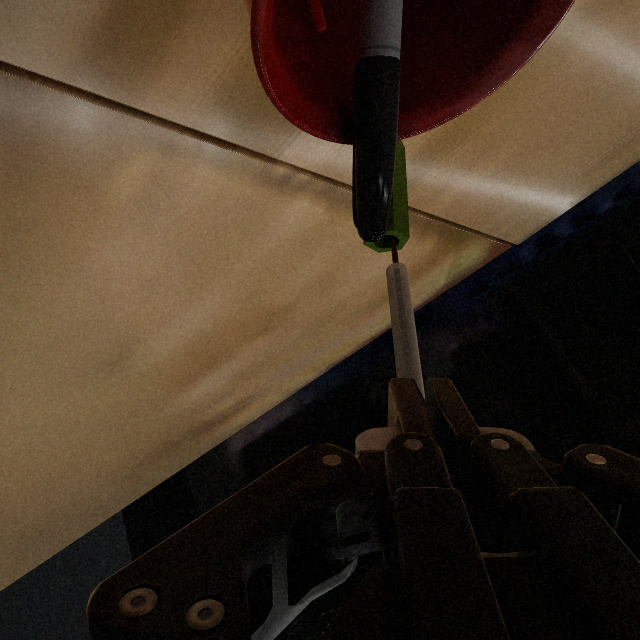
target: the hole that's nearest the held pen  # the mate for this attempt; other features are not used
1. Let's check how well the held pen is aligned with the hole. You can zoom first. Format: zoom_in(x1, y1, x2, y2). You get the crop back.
zoom_in(350, 190, 470, 310)
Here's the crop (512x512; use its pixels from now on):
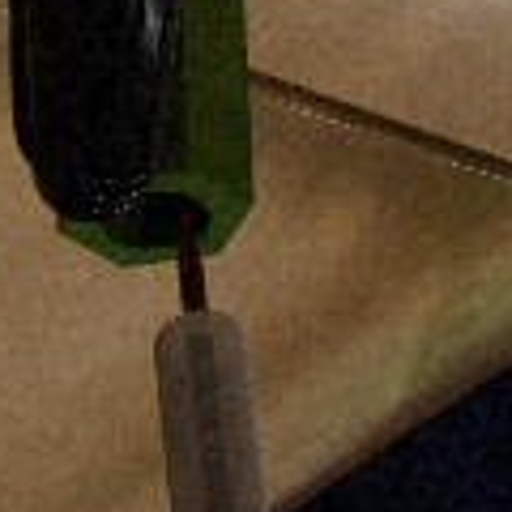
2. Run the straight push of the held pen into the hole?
Not yet. Tilt the held pen's tail end 3° to the left and 16° further from the camera, pivoting on its leading end. Shift the held pen 2.7 mm to the left and 5.6 mm further from the camera. Then guide it straight in.
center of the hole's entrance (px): (154, 220)
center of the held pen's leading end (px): (184, 215)
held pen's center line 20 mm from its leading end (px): (203, 376)
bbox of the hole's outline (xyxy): [98, 191, 211, 248]
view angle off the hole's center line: 60°
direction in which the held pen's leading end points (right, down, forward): [0.00, -0.78, 0.63]
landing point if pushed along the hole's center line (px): (183, 187)
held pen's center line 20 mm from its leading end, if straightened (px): (191, 412)
